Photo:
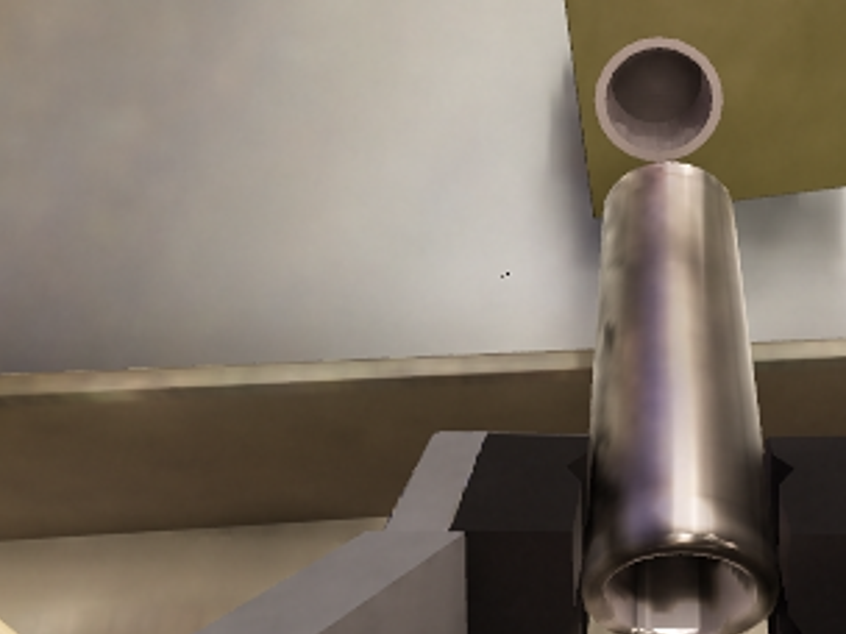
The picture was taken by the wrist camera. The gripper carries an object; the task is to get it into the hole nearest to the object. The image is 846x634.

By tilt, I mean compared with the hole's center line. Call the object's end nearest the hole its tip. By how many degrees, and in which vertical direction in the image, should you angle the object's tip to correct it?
25° down
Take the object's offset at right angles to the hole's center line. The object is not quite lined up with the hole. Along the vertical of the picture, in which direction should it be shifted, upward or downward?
Upward
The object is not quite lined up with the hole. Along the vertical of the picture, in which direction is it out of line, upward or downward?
Downward
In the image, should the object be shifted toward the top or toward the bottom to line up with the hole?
Toward the top
